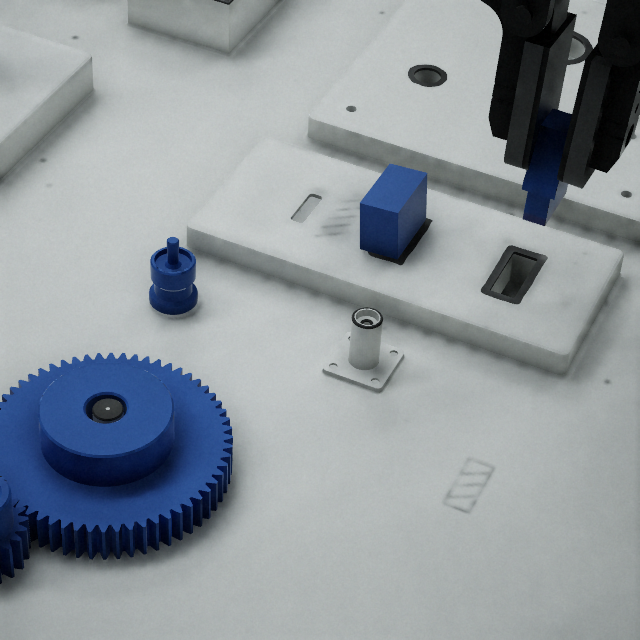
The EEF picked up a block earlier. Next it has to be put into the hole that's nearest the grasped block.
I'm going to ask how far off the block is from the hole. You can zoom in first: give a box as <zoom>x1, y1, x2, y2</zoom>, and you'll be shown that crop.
<zoom>280, 50, 640, 410</zoom>
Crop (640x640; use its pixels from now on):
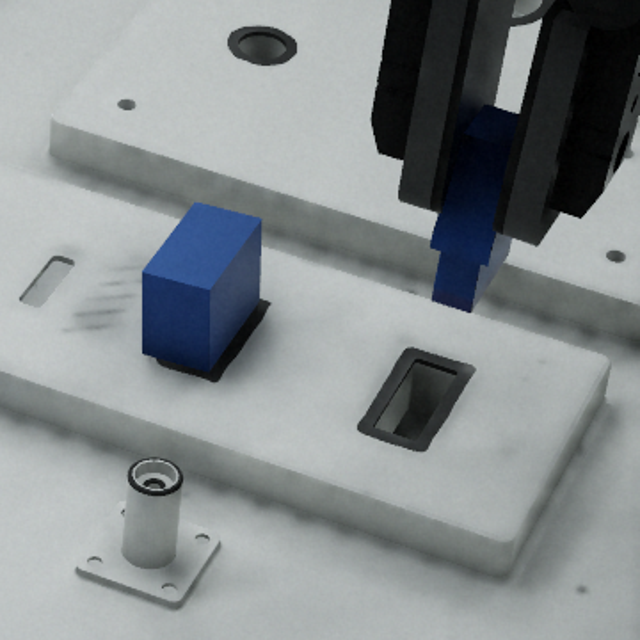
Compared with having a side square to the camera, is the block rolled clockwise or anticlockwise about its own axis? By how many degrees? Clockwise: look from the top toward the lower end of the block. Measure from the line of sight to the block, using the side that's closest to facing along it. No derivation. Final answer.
12° clockwise
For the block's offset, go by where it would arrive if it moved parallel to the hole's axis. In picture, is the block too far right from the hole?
Yes
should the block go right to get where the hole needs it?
no
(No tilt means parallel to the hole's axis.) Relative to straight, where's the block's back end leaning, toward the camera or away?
It's leaning away from the camera.
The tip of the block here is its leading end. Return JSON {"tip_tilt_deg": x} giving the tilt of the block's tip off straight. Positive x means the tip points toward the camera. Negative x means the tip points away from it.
{"tip_tilt_deg": 4}
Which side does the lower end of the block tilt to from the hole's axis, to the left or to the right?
left
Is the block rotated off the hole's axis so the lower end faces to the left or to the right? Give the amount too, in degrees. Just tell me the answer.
2° left
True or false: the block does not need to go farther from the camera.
False
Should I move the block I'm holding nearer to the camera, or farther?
I should move it farther.
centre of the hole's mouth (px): [416, 399]
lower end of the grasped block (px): [470, 277]
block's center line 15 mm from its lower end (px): [487, 193]
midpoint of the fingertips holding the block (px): [495, 156]
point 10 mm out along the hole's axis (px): [423, 350]
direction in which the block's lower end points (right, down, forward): [-0.09, 0.78, 0.62]
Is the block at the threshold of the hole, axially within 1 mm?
no
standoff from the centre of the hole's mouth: 29.0 mm
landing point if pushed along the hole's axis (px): [446, 422]
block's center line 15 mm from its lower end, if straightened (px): [483, 196]
